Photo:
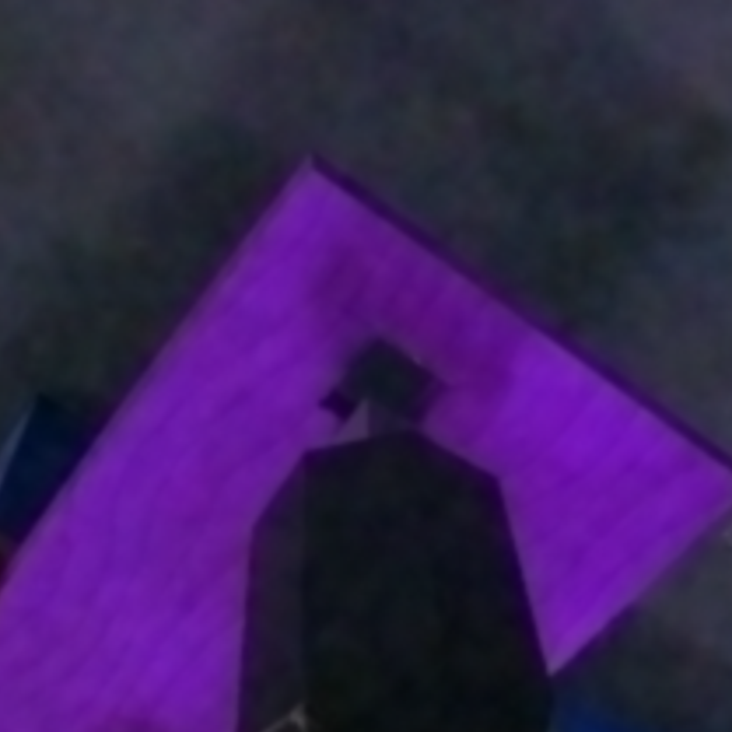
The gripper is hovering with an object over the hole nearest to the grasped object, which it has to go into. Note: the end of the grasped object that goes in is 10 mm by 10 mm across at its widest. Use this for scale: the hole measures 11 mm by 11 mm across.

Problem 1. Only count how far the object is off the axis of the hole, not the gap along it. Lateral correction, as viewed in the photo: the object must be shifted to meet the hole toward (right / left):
Right
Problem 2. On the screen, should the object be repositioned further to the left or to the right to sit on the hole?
It should be repositioned further to the right.
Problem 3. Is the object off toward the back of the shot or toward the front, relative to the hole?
Toward the back
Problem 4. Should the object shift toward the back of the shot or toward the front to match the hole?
Toward the front
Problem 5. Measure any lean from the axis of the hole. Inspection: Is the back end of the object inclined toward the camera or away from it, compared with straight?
The back end is inclined 1.7° toward the camera.
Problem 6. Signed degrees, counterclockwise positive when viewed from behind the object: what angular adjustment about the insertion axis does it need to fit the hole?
-4.4
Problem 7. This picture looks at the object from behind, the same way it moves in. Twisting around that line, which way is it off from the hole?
Counterclockwise.
